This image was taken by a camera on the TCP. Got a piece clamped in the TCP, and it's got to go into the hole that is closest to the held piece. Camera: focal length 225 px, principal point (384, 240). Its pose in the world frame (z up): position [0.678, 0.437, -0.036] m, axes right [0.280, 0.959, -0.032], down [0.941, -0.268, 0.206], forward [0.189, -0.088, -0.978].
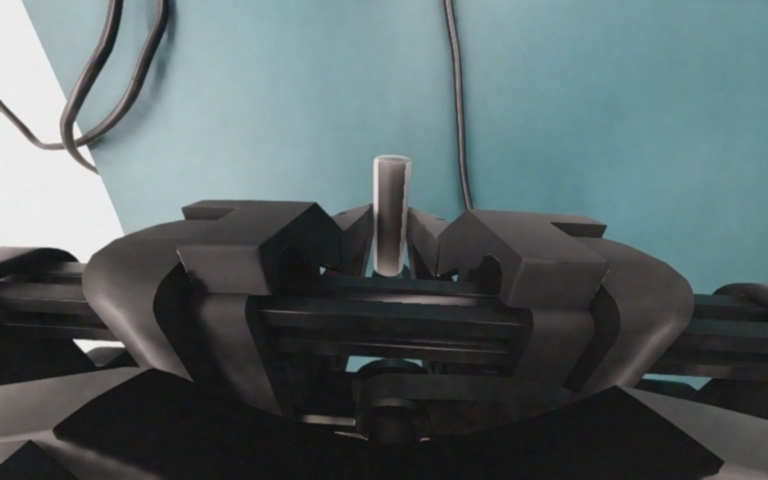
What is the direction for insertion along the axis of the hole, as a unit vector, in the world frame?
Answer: [0.81, -0.29, -0.51]
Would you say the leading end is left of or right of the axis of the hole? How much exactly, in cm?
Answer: Right, 0.03 cm
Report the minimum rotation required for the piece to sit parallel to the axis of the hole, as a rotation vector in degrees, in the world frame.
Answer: [4, 12, -1]
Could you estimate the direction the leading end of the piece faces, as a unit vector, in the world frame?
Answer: [0.90, -0.31, -0.31]
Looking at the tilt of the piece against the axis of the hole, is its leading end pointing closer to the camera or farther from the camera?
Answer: Closer
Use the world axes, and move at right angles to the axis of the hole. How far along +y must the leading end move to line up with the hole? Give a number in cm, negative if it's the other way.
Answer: -0.04
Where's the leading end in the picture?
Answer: (388, 268)
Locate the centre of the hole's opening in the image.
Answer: (387, 276)
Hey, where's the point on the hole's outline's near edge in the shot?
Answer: (386, 289)
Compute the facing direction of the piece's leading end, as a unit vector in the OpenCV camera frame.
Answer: [-0.03, 0.87, 0.50]
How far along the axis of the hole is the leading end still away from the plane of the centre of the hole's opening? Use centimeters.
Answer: 0.69 cm
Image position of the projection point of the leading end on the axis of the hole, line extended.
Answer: (387, 268)
